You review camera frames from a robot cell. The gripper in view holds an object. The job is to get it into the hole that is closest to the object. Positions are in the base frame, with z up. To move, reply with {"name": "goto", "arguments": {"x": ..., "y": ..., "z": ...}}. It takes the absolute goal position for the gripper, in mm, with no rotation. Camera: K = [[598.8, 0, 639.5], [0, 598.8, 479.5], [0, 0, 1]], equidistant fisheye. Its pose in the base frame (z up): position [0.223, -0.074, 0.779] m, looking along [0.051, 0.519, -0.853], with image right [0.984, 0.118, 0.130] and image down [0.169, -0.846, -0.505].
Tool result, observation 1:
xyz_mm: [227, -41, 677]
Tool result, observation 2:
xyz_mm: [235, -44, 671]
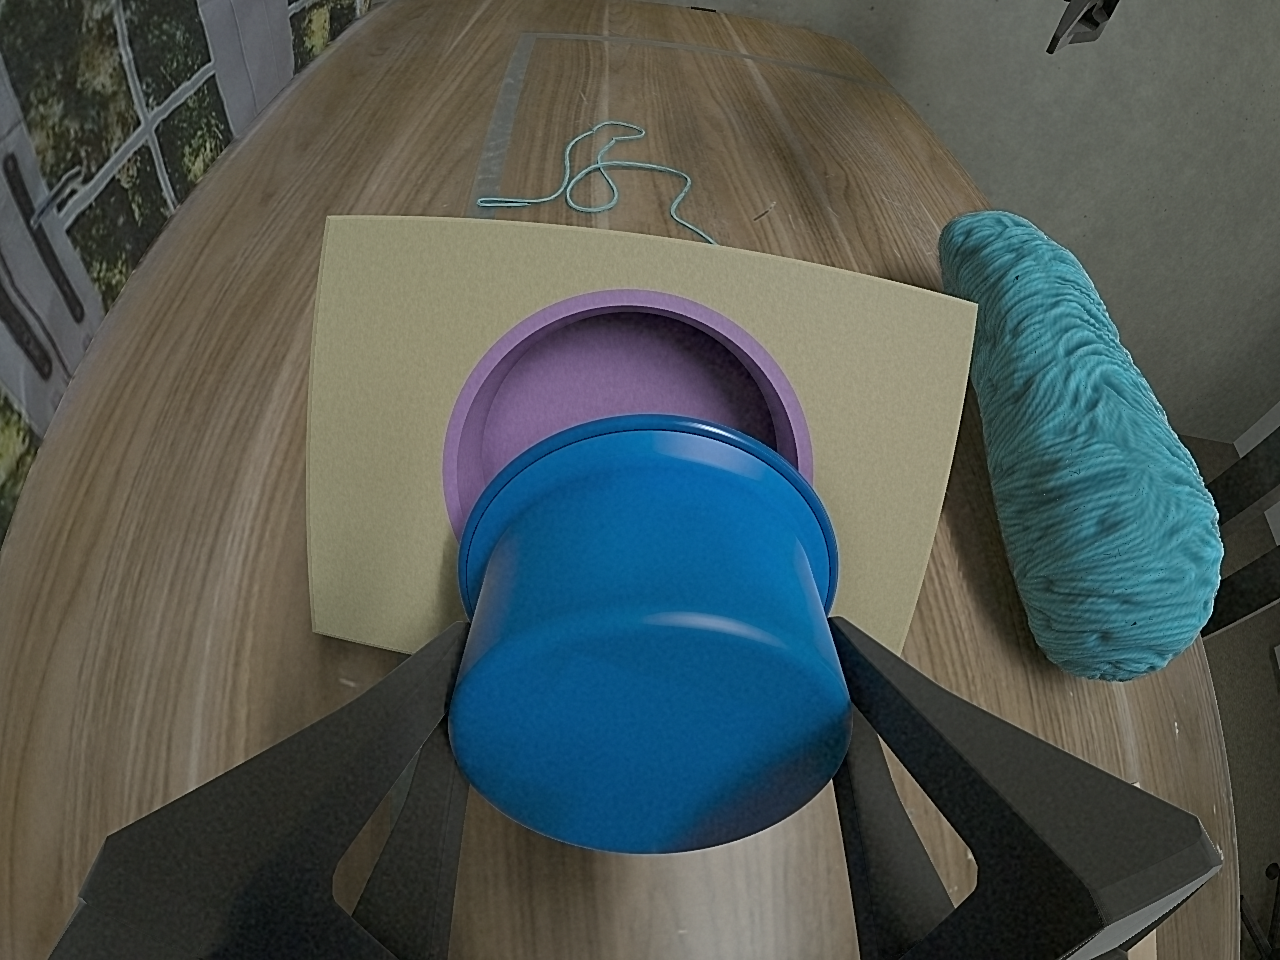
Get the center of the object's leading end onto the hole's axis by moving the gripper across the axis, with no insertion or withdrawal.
{"name": "goto", "arguments": {"x": 226, "y": -31, "z": 683}}
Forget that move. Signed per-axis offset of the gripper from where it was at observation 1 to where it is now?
[8, -3, -6]
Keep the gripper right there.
{"name": "goto", "arguments": {"x": 235, "y": -44, "z": 671}}
